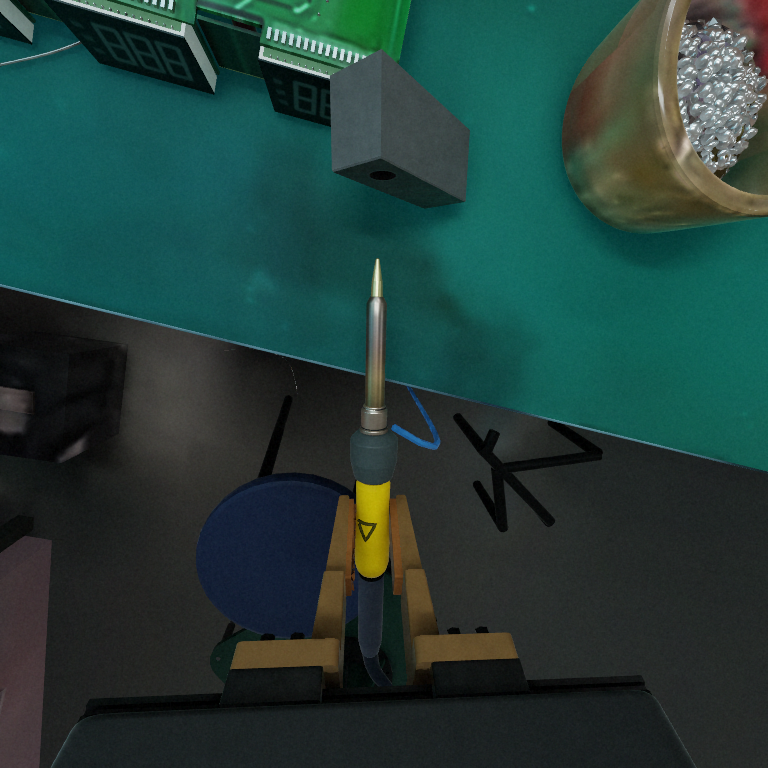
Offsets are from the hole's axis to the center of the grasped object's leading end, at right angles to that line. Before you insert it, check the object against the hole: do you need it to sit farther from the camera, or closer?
Closer
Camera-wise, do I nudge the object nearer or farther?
nearer
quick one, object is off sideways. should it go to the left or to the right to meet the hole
to the right
